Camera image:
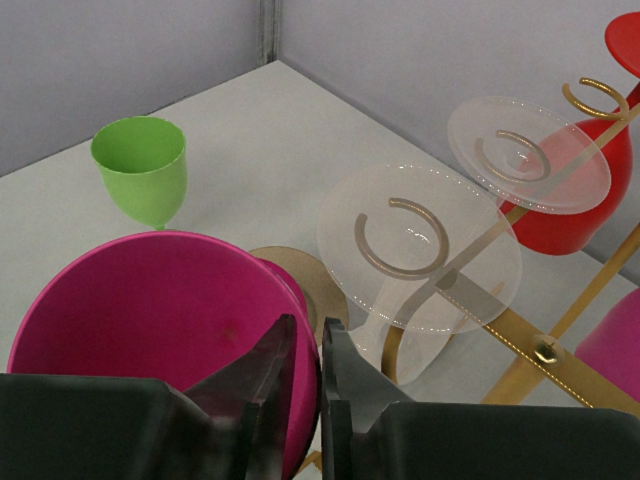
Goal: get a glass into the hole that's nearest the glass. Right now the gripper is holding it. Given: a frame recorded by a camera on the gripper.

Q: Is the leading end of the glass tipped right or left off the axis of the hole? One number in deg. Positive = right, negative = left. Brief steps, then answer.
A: Leading end at (246, 318)
50 mm back along its center line: (233, 328)
If it were straight, that would be at (231, 325)
The difference has a component of 1.2 px right
At about 1.96 px/mm, that's 1.2 / 1.96 = 0.6 mm
Its tail end leans asin(0.6 / 50) = 1° that way, so its leading end points left
=> -1

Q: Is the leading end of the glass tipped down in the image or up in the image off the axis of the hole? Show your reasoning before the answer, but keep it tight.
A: Leading end at (246, 318)
50 mm back along its center line: (233, 328)
If it were straight, that would be at (231, 325)
The difference has a component of 2.9 px down in the image
At about 1.98 px/mm, that's 2.9 / 1.98 = 1.5 mm
Its tail end leans asin(1.5 / 50) = 2° that way, so its leading end points up in the image
=> Up

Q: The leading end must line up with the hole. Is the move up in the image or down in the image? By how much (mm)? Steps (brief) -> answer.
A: Leading end at (246, 318), hole at (275, 319)
Gap along the axis ≈ 148.0 mm
Pushed straight in, it lands at (269, 305)
Its miss has a component of 13.7 px up in the image
Scale that way ≈ 1.09 px/mm
Offset = 13.7 / 1.09 = 12.6 mm
=> Down, 12.6 mm
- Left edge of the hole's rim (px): (232, 319)
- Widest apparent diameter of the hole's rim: 85 px
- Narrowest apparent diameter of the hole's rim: 84 px
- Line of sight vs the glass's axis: 10 degrees
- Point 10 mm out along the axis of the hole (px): (274, 320)
